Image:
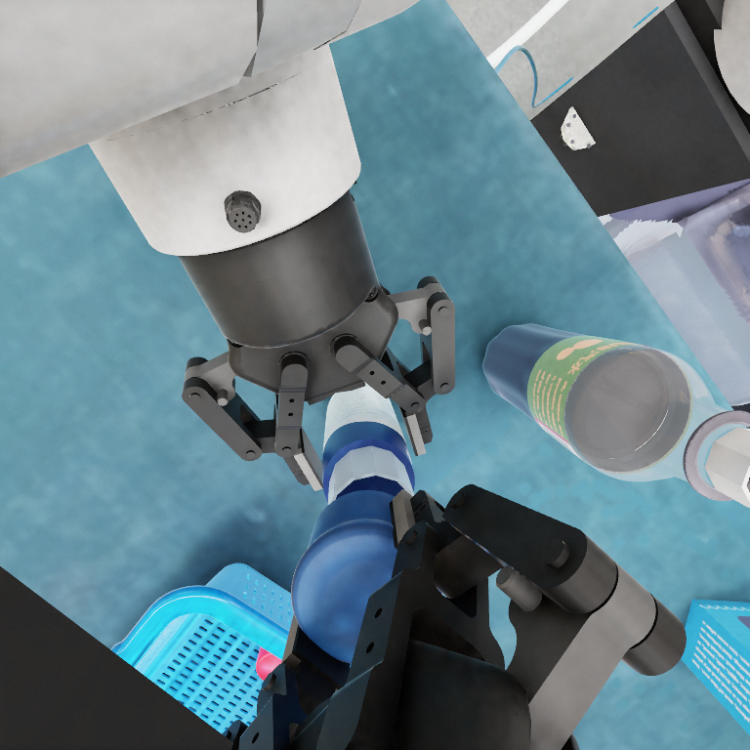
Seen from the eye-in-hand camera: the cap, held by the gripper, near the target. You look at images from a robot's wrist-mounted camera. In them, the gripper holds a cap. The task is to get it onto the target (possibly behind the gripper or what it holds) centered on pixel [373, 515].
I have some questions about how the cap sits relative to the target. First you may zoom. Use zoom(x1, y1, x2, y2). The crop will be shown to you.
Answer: zoom(230, 450, 460, 680)
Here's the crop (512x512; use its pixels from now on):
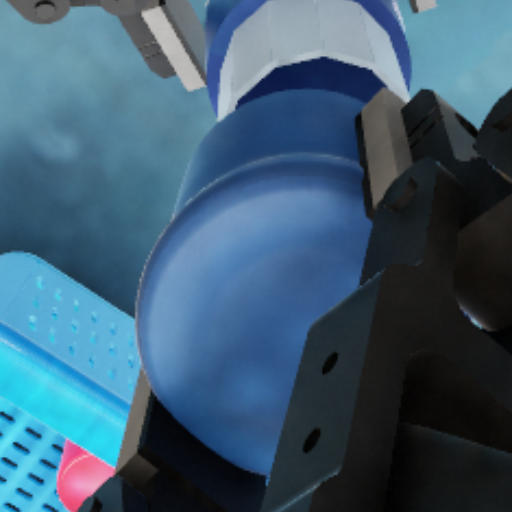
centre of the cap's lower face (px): (306, 210)
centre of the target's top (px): (319, 146)
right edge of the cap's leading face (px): (432, 197)
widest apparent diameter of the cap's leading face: 254 px
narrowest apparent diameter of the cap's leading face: 238 px
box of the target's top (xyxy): [218, 51, 418, 238]
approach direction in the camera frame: [-0.07, -0.18, 0.98]
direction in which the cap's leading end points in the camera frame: [0.00, -0.14, 0.99]
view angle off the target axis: 27°
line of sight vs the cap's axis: 27°
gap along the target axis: 17.3 mm
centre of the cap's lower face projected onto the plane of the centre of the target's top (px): (301, 163)

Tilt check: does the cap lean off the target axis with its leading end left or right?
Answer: right

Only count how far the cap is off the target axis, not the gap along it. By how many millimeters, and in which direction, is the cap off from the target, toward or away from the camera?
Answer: 3.1 mm away from the camera
